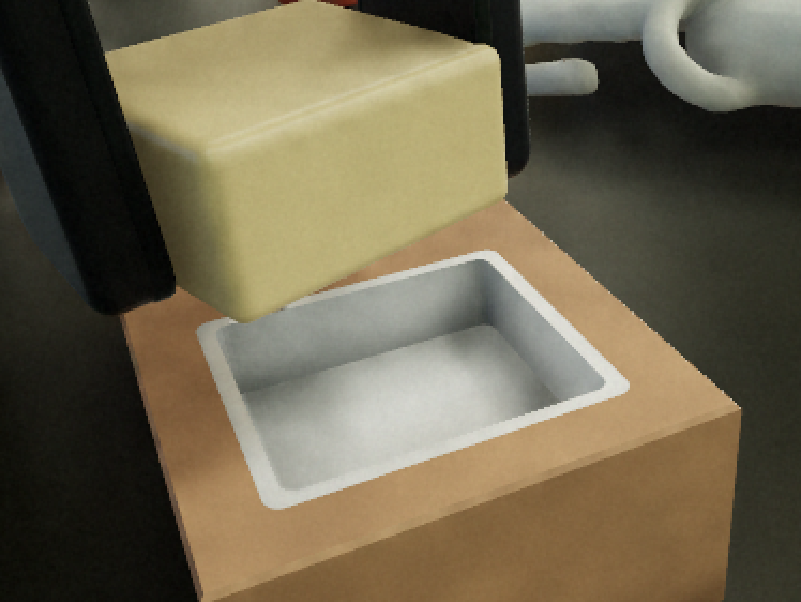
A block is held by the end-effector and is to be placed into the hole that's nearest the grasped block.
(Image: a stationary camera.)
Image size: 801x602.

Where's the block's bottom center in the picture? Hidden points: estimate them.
(295, 215)
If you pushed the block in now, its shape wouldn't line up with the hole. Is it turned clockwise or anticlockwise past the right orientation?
It's turned anticlockwise past it.
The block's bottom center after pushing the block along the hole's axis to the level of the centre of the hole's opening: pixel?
(320, 343)
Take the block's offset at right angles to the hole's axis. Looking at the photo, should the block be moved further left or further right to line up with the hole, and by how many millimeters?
Further right, 8 mm
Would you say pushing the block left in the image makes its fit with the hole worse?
Yes
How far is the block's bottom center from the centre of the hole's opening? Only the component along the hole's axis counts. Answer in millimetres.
15 mm
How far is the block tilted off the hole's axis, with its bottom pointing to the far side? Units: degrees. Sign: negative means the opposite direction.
0
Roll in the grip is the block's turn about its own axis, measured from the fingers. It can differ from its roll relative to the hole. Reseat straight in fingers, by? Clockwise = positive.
+10°
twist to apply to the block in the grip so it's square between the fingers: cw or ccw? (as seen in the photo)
cw
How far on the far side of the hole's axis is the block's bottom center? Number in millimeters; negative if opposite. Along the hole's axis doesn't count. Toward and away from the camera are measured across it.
5
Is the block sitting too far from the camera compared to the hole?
Yes
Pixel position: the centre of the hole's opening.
(401, 355)
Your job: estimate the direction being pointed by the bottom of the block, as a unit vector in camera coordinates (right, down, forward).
[0.03, 0.83, 0.55]
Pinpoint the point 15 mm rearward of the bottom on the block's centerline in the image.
(268, 68)
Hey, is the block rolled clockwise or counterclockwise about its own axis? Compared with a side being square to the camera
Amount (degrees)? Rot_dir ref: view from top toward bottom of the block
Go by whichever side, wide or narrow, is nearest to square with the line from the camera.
Counterclockwise, 31°
